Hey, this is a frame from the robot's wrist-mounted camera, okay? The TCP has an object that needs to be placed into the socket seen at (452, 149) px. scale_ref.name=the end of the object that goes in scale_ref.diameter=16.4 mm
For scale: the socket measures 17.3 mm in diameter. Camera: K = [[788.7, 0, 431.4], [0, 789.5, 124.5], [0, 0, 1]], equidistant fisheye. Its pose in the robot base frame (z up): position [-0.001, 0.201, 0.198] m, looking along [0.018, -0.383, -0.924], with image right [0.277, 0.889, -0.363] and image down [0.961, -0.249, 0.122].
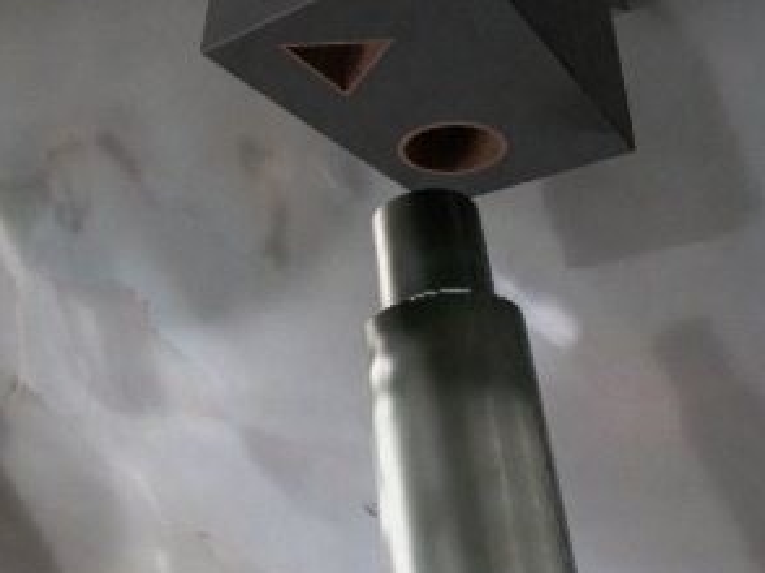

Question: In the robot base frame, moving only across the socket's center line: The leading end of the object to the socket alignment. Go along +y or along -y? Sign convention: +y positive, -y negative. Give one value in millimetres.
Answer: -1.1
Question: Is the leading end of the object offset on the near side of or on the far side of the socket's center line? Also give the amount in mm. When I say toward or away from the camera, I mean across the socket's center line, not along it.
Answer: Near side, 12.3 mm
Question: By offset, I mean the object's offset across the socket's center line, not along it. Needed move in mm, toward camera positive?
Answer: -12.3 mm
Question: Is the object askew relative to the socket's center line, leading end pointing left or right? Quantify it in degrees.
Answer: Left, 6 degrees
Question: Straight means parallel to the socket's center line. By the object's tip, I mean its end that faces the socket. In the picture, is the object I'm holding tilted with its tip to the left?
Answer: Yes
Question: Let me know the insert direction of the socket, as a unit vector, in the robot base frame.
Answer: [-0.83, 0.00, -0.56]
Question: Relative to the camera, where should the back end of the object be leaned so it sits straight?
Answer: Away from the camera
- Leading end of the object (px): [426, 221]
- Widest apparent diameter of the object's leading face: 108 px
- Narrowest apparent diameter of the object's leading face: 61 px
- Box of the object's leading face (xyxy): [372, 188, 479, 250]
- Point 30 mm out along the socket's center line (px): [459, 313]
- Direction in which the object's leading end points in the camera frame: [-0.13, -0.74, 0.66]
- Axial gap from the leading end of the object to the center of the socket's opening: 18.8 mm
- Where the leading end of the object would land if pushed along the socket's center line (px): [423, 115]
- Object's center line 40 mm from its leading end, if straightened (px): [433, 487]
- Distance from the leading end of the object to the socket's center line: 13.1 mm
